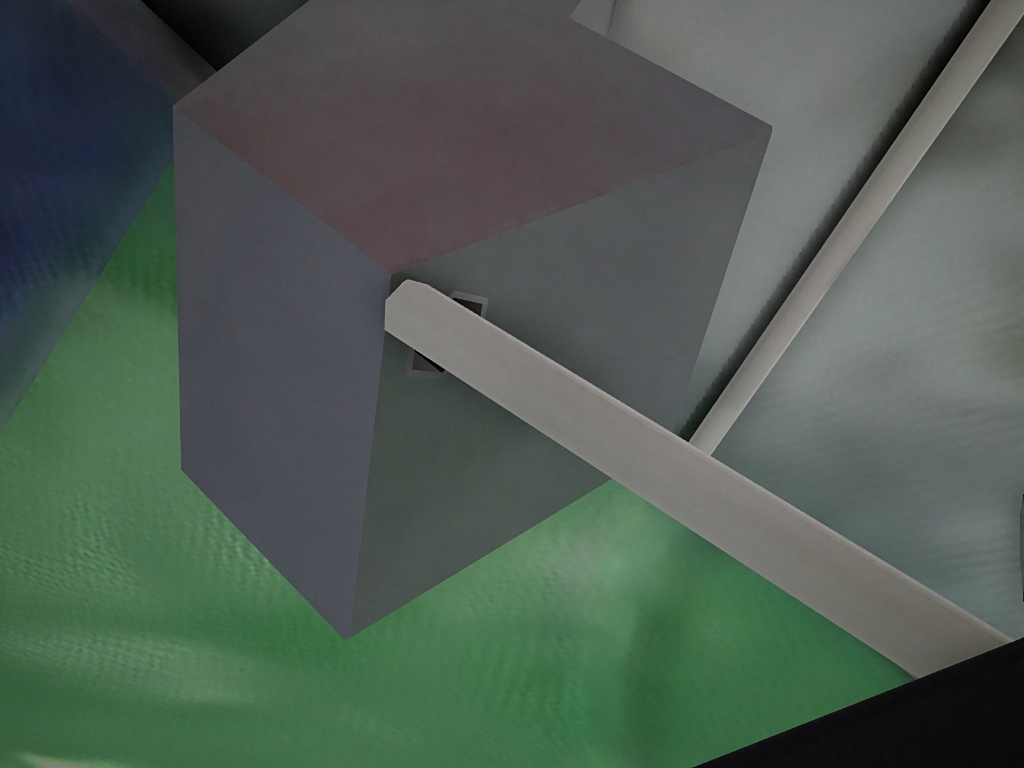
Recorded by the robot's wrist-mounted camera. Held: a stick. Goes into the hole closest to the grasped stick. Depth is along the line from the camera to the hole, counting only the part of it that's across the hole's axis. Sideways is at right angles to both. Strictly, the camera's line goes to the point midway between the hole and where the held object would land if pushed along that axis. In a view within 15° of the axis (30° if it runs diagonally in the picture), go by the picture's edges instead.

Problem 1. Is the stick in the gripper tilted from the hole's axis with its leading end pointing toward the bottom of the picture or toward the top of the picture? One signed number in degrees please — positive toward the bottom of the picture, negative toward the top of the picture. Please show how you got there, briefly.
Leading end at [402, 304]
30 mm back along its center line: [789, 547]
If it were straight, that would be at [765, 588]
The difference has a component of 46.3 px toward the top of the picture
At about 19.01 px/mm, that's 46.3 / 19.01 = 2.4 mm
Its tail end leans asin(2.4 / 30) = 5° that way, so its leading end points toward the bottom of the picture
=> 5
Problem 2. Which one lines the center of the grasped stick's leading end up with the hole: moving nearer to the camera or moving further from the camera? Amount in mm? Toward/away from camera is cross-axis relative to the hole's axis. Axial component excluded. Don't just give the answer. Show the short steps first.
Leading end at [402, 304], hole at [447, 336]
Gap along the axis ≈ 1.6 mm
Pushed straight in, it lands at [386, 292]
Its miss has a component of 74.6 px nearer to the camera
Scale that way ≈ 8.27 px/mm
Offset = 74.6 / 8.27 = 9.0 mm
=> Further, 9.0 mm
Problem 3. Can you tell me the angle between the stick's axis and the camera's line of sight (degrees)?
52°
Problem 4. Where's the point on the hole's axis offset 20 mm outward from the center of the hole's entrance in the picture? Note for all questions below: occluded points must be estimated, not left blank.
[652, 495]
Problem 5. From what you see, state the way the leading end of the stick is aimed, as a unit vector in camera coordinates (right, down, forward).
[-0.72, -0.46, 0.51]
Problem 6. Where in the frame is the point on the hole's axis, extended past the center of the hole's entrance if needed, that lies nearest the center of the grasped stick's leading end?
[461, 347]
